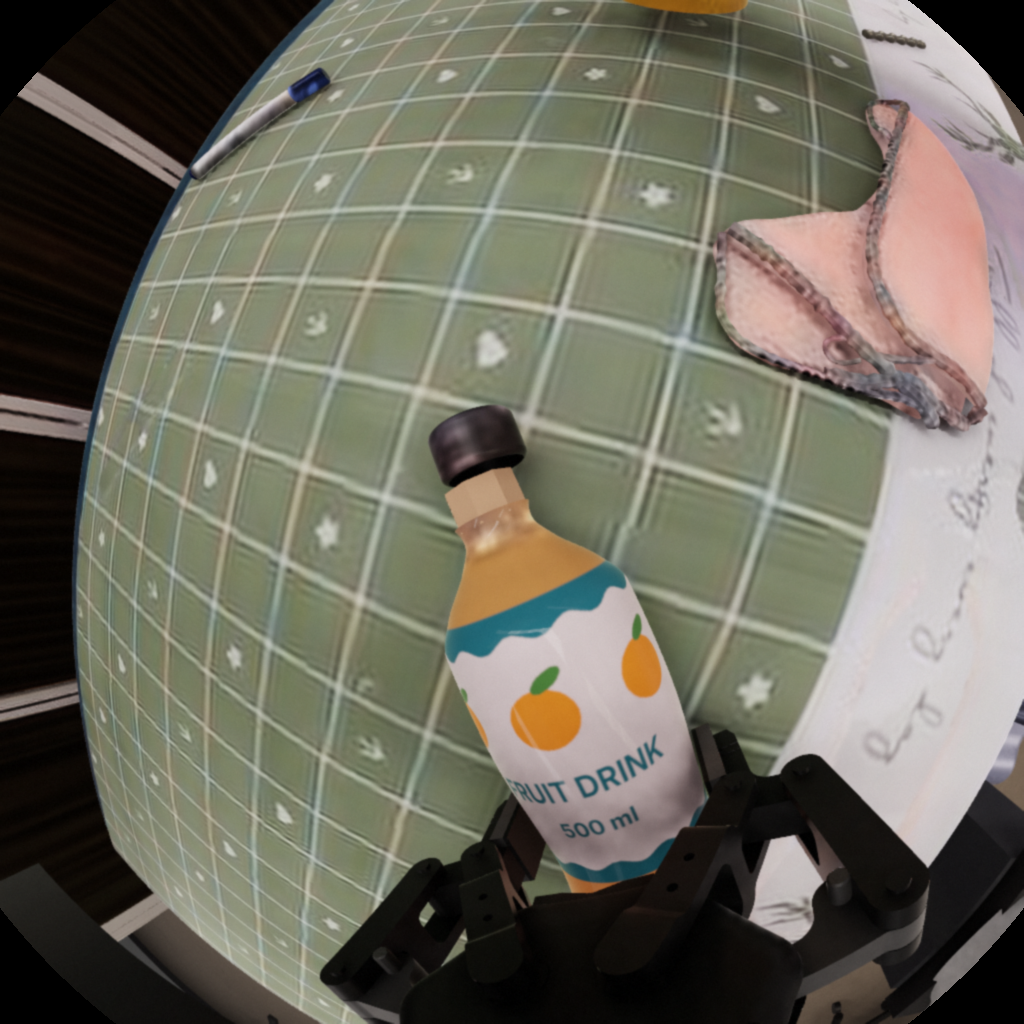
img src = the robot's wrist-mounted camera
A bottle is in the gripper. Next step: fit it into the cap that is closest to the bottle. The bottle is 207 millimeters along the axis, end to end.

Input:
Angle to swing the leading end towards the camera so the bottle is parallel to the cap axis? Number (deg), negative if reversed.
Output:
1
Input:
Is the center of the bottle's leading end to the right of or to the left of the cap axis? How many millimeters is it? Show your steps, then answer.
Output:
Leading end at [477, 483], cap at [486, 470]
Gap along the axis ≈ 2.6 mm
Pushed straight in, it lands at [474, 476]
Its miss has a component of 13.0 px to the left
Scale that way ≈ 3.05 px/mm
Offset = 13.0 / 3.05 = 4.3 mm
=> left, 4.3 mm
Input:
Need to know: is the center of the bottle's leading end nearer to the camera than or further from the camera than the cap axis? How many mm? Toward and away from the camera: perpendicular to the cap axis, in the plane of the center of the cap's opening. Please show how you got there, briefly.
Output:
Leading end at [477, 483], cap at [486, 470]
Gap along the axis ≈ 2.6 mm
Pushed straight in, it lands at [474, 476]
Its miss has a component of 1.2 px further from the camera
Scale that way ≈ 0.66 px/mm
Offset = 1.2 / 0.66 = 1.8 mm
=> further, 1.8 mm
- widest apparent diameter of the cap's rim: 80 px
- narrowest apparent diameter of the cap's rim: 18 px
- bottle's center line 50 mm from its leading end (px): [539, 624]
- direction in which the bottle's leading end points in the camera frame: [-0.40, -0.91, 0.12]
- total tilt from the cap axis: 3 deg
